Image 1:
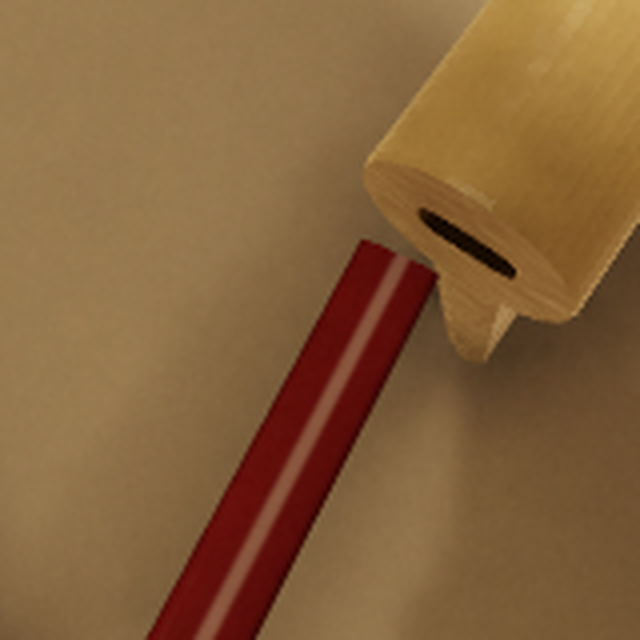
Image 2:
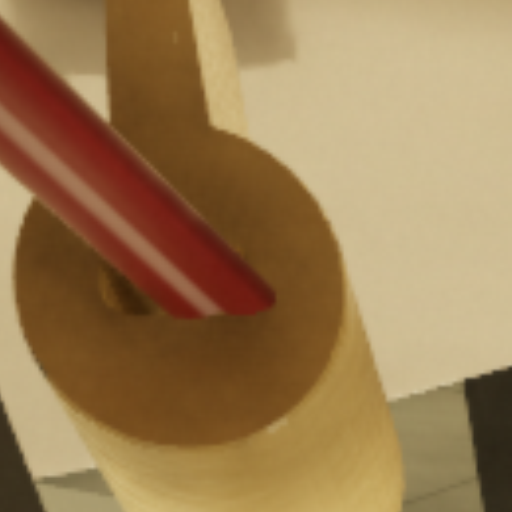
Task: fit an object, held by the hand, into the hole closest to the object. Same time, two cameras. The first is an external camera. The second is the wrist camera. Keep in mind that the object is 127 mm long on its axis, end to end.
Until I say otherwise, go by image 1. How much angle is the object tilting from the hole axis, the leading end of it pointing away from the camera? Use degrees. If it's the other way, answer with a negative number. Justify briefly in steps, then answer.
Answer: If it were straight, the object would be seen about 75° from end-on
It's seen about 71° from end-on
Its back end leans 75 - 71 = 4° toward the camera, so its leading end points away from the camera
Answer: 4
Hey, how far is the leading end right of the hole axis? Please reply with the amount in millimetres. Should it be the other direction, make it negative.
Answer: -3.1
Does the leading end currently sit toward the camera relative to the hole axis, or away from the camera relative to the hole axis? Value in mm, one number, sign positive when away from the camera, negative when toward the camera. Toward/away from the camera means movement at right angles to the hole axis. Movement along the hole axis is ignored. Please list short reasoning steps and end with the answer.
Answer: Image 1: leading end at (399, 258), hole at (466, 243)
Image 2: leading end at (218, 299), hole at (174, 277)
Let g be the gap along the axis, d the offset away from image 1's camera, and s the offset to the right in image 1
s ≈ -3.1 mm
In image 1 it looks 3.5 mm out along the axis: 0.96 g + 0.29 d = 3.5
In image 2 it looks -1.8 mm out along the axis: 0.32 g + 0.82 d + 0.48 s = -1.8
Solving: g = 4.3 mm, d = -2.0 mm
Answer: -2.0
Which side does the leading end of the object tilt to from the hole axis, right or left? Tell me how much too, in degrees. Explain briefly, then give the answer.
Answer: Leading end at (399, 258)
20 mm back along its center line: (260, 524)
If it were straight, that would be at (221, 503)
The difference has a component of 44.5 px right
At about 15.77 px/mm, that's 44.5 / 15.77 = 2.8 mm
Its back end leans asin(2.8 / 20) = 8° that way, so its leading end points left
Answer: left, 8°
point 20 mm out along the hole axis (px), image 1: (298, 479)
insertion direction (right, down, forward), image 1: [0.57, -0.74, 0.35]
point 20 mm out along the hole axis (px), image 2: (117, 149)
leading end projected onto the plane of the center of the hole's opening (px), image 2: (229, 325)
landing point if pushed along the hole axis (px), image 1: (435, 209)
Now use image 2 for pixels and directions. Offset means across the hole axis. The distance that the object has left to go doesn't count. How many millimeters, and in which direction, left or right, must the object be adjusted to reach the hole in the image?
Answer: 1.7 mm, left
